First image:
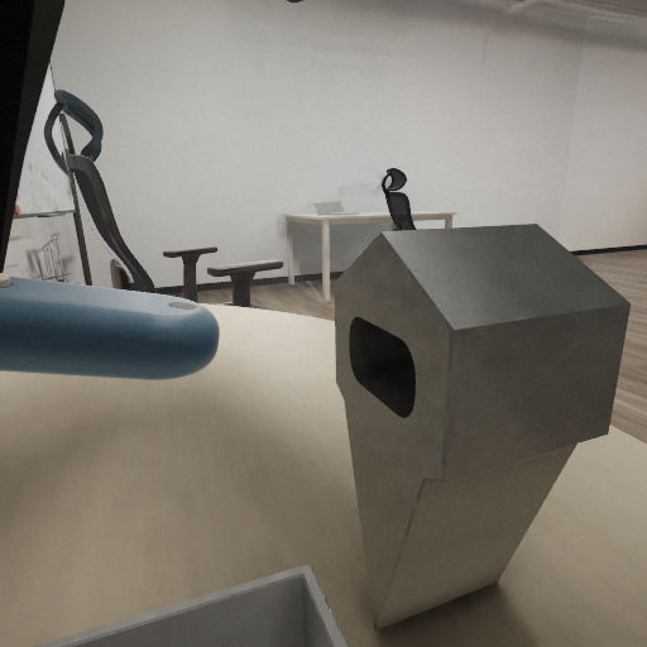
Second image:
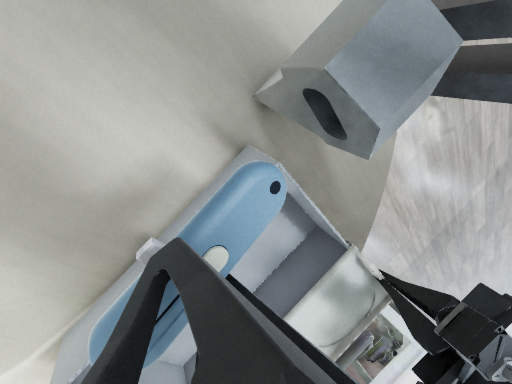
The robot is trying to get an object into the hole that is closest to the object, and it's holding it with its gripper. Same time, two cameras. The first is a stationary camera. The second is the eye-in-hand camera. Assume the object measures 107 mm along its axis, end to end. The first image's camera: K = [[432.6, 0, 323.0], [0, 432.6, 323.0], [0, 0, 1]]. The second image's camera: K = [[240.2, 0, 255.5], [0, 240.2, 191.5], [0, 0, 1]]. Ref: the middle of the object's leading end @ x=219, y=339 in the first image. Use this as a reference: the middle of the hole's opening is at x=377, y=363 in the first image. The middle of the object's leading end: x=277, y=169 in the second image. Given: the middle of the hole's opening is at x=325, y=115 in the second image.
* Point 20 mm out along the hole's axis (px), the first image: x=305, y=375
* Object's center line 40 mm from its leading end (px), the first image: x=25, y=321
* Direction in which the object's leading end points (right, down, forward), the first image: [0.95, 0.11, 0.30]
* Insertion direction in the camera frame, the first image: [0.93, -0.12, 0.34]
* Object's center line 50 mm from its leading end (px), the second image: x=206, y=252
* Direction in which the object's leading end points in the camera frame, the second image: [0.64, -0.74, 0.22]
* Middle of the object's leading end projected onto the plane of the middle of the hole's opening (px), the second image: x=334, y=109
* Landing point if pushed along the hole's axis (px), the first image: x=367, y=320
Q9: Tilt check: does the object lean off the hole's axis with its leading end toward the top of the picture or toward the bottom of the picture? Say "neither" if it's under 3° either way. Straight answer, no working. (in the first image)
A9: Down
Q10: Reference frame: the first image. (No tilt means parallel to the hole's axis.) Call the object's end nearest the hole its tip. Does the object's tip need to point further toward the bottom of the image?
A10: No
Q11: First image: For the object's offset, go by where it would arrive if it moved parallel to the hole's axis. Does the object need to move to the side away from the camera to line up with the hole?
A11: No
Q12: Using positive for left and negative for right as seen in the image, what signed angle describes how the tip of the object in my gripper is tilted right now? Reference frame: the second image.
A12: 2°
